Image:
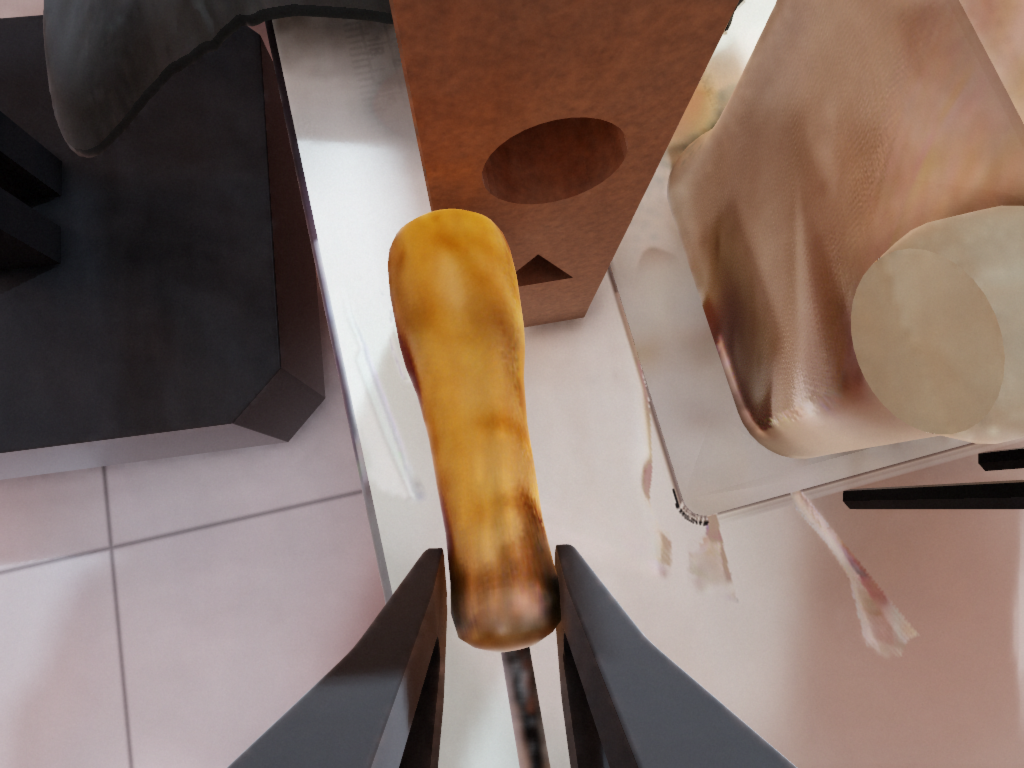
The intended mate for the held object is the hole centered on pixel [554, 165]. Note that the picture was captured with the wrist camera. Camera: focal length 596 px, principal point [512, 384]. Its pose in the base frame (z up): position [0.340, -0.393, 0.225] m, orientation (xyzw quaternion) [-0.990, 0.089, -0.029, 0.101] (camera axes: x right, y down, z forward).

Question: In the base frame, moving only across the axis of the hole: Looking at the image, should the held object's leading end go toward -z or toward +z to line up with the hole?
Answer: +z
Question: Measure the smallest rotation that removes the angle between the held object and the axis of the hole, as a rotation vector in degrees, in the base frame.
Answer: [4, 0, 1]
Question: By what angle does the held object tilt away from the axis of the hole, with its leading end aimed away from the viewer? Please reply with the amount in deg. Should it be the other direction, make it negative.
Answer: +4
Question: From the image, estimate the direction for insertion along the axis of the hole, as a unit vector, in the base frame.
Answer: [0.00, 1.00, 0.00]
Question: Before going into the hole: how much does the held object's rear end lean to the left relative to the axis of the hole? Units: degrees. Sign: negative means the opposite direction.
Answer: 0
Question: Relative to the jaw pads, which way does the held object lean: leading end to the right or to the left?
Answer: Left
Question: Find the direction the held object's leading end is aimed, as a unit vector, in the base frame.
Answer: [0.01, 1.00, -0.06]
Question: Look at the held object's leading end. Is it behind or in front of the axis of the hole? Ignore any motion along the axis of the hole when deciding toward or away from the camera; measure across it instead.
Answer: Behind
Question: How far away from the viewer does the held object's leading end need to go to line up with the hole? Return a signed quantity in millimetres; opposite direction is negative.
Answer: -0.7
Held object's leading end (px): [443, 225]
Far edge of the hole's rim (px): [555, 201]
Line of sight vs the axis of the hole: 60 degrees
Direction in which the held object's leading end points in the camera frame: [-0.17, -0.95, 0.26]
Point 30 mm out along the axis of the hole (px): [584, 301]
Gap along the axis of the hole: 7.5 mm
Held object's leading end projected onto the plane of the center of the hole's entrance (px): [438, 192]
